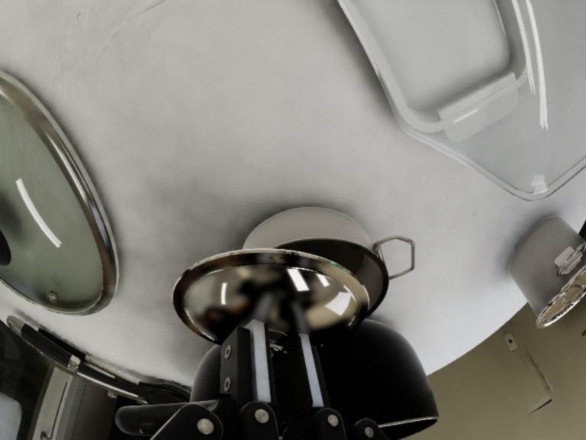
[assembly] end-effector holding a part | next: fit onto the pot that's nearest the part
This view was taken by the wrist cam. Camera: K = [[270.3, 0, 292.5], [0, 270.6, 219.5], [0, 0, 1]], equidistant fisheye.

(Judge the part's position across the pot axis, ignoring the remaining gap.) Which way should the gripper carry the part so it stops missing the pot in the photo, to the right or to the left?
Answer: It should carry it to the right.
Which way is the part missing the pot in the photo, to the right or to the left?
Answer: It's missing it to the left.
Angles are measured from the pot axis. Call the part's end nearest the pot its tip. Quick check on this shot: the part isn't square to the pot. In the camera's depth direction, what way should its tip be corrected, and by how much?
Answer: Away from the camera, 4°
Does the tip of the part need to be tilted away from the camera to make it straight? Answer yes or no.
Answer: yes
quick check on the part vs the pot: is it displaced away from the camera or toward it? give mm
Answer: toward the camera, 12.8 mm
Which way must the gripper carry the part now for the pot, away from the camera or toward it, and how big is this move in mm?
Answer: Away from the camera, 12.8 mm.
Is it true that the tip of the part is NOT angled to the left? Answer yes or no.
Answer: yes
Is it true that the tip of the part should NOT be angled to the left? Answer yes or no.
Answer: no
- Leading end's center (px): (270, 313)
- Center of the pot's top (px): (311, 299)
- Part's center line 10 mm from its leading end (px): (269, 331)
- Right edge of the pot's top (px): (388, 290)
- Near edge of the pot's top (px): (312, 238)
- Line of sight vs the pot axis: 53°
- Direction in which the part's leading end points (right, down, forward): [-0.03, -0.64, 0.77]
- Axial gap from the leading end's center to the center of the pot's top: 16.0 mm
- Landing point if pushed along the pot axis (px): (270, 288)
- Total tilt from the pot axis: 4°
